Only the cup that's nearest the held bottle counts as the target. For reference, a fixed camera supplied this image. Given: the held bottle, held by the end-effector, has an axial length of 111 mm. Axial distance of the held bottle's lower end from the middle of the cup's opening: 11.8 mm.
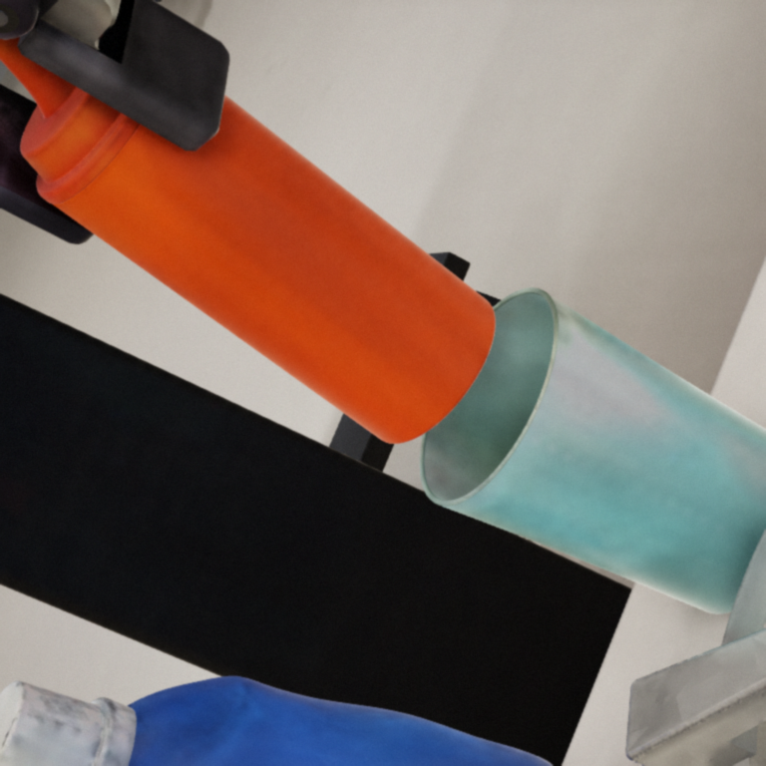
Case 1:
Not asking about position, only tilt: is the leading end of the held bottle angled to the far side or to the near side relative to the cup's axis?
far side
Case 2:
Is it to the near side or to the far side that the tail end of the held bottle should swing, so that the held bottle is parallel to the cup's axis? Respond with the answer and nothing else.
far side
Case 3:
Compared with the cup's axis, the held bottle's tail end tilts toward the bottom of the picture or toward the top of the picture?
up
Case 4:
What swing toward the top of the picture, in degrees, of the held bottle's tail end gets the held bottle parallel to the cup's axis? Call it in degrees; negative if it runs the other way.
-9
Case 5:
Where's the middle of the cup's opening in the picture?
(485, 395)
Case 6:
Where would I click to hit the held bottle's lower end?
(436, 371)
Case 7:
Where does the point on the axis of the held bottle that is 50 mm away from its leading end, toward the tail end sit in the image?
(241, 225)
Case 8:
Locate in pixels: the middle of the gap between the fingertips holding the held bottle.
(157, 151)
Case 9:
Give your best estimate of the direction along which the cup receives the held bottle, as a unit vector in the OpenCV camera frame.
[0.83, 0.41, 0.37]
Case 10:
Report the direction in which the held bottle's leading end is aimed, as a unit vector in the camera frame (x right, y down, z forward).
[0.73, 0.54, 0.41]
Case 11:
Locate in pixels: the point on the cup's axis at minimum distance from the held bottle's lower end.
(436, 370)
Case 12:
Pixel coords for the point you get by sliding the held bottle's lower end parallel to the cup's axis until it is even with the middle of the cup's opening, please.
(486, 396)
